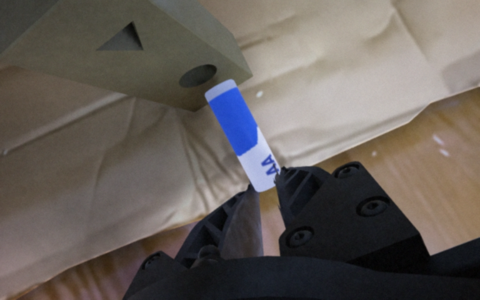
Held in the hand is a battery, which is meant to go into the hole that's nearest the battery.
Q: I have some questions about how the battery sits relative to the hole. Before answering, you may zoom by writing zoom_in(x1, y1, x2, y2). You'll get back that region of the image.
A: zoom_in(130, 20, 300, 190)
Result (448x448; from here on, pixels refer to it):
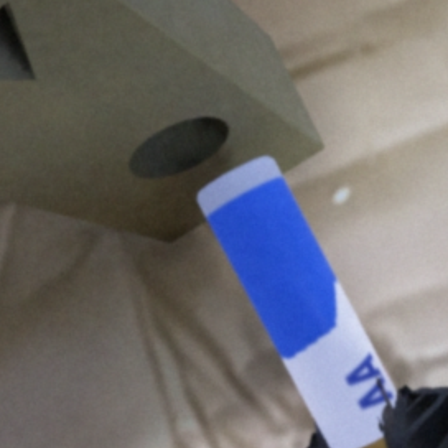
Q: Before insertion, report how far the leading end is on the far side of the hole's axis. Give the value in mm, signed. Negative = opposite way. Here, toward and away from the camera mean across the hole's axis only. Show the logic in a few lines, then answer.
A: Leading end at (232, 174), hole at (179, 149)
Gap along the axis ≈ 8.0 mm
Pushed straight in, it lands at (213, 133)
Its miss has a component of 0.2 px closer to the camera
Scale that way ≈ 2.64 px/mm
Offset = 0.2 / 2.64 = 0.1 mm
=> -0.1
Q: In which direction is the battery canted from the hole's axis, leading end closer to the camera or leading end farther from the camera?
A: Closer
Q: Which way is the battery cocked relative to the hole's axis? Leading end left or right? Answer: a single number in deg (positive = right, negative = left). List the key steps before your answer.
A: Leading end at (232, 174)
30 mm back along its center line: (317, 335)
If it were straight, that would be at (308, 337)
The difference has a component of 10.9 px right
At about 6.15 px/mm, that's 10.9 / 6.15 = 1.8 mm
Its tail end leans asin(1.8 / 30) = 3° that way, so its leading end points left
=> -3
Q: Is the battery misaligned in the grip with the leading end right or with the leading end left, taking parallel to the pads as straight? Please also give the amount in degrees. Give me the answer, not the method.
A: 0°
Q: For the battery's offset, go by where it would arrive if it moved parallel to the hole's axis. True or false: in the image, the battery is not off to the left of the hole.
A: True
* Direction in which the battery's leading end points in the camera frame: [-0.47, -0.88, -0.07]
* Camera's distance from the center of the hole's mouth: 14.3 cm
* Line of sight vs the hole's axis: 65°
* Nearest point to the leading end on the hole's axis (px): (198, 190)
